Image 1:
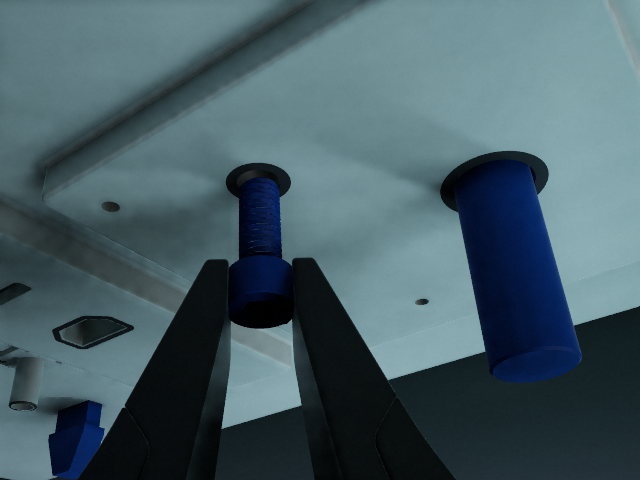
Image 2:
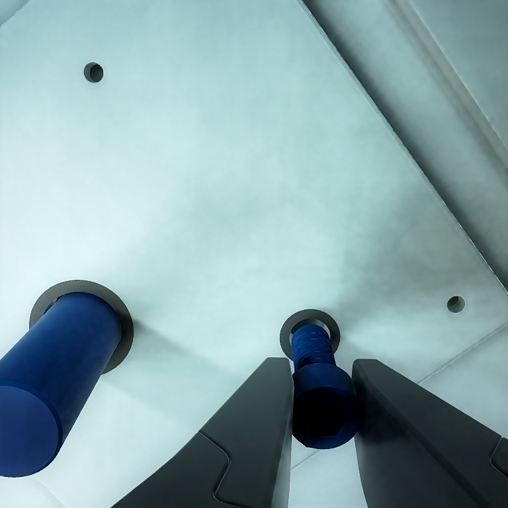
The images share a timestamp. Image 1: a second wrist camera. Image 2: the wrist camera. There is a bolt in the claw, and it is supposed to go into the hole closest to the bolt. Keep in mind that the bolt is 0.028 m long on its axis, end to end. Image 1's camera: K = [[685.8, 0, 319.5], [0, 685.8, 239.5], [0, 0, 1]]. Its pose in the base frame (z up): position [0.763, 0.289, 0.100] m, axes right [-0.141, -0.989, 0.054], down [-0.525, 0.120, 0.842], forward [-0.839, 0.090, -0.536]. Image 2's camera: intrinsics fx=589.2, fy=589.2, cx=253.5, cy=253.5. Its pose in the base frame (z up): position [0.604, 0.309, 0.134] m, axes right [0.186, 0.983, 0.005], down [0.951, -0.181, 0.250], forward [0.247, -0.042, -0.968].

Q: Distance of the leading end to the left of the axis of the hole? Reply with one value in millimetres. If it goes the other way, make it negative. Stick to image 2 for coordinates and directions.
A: 0

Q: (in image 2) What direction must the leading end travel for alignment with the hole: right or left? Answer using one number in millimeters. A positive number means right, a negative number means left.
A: 0

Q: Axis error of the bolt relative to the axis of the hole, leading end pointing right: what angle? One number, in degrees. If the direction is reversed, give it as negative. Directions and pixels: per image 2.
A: +2

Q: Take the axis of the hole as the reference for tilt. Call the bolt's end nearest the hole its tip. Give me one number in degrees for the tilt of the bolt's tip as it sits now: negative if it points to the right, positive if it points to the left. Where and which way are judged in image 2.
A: -2°

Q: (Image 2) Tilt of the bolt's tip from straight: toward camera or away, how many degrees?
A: Toward, 4°

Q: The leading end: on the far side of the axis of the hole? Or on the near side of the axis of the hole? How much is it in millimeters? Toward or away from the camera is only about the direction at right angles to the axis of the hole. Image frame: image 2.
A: 0 mm

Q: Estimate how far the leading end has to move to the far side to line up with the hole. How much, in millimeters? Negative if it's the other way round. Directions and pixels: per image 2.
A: 0

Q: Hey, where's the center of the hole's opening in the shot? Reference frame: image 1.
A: [258, 183]

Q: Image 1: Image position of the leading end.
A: [259, 190]

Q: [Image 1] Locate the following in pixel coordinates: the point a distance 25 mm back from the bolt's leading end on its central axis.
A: [261, 295]

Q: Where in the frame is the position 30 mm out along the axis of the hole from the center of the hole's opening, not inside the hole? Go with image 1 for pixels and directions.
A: [259, 317]

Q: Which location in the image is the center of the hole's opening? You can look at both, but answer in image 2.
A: [309, 337]

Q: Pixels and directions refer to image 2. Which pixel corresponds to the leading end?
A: [310, 340]

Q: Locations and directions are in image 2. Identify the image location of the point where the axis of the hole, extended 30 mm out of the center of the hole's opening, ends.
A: [327, 407]

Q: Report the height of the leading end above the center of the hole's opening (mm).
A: 2 mm

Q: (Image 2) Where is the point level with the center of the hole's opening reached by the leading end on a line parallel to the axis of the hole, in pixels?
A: [309, 337]

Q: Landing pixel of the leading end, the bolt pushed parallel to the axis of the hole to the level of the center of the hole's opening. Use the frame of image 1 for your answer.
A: [259, 183]
